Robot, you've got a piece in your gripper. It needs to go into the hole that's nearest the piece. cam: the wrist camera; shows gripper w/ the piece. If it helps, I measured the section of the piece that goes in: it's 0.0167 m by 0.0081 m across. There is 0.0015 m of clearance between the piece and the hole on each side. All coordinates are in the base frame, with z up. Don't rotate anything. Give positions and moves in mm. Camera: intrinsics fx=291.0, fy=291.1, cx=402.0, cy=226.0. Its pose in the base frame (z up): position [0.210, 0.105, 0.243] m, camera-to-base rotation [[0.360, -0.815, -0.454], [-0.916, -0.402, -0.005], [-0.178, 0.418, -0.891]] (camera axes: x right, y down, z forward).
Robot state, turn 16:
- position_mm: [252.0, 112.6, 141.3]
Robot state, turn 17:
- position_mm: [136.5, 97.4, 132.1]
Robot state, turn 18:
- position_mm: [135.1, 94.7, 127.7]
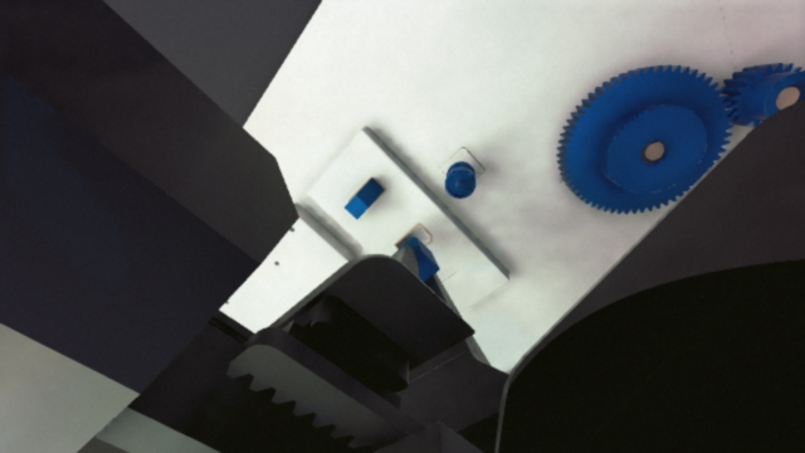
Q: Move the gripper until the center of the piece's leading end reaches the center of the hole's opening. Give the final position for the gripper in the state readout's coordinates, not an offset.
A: [134.2, 92.3, 113.7]
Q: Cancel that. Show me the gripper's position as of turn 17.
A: [136.5, 97.4, 132.1]
